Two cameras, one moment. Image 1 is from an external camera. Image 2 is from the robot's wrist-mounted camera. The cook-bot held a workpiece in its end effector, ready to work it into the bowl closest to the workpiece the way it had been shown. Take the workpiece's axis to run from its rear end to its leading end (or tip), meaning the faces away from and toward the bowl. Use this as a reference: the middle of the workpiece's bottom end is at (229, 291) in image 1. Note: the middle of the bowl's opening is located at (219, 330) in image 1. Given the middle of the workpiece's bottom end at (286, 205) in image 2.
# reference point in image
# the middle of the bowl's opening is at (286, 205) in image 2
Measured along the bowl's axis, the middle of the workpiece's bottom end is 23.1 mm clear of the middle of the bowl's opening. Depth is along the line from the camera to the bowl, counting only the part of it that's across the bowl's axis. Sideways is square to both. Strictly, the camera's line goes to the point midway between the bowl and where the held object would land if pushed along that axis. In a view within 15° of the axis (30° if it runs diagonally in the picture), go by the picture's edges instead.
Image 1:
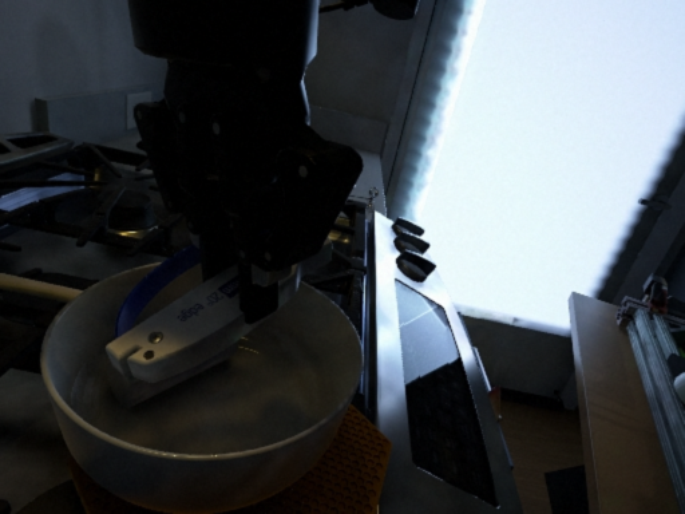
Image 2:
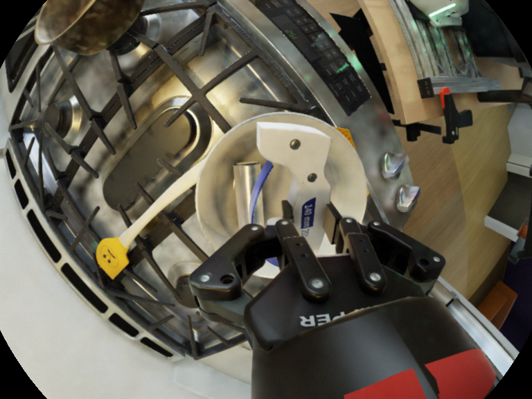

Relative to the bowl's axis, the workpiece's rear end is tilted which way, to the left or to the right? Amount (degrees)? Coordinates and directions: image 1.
9° left

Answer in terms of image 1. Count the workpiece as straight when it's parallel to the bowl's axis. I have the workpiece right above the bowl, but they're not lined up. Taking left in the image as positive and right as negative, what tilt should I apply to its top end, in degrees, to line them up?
-9°
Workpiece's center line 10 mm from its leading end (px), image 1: (227, 279)
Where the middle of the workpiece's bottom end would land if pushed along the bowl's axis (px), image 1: (225, 323)

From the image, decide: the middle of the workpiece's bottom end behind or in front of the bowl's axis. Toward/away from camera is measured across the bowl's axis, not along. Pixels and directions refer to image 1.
Behind

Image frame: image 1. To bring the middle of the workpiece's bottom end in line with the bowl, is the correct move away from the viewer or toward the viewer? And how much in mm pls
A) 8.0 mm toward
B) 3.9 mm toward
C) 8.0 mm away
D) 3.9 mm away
A
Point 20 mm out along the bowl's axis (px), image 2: (290, 212)
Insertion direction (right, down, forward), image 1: [-0.20, 0.88, 0.42]
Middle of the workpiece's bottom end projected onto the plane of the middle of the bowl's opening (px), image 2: (282, 198)

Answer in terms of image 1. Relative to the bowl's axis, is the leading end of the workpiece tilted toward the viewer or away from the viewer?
Away
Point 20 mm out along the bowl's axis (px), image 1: (222, 302)

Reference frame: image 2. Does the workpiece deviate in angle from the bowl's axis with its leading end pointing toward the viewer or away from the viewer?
Toward
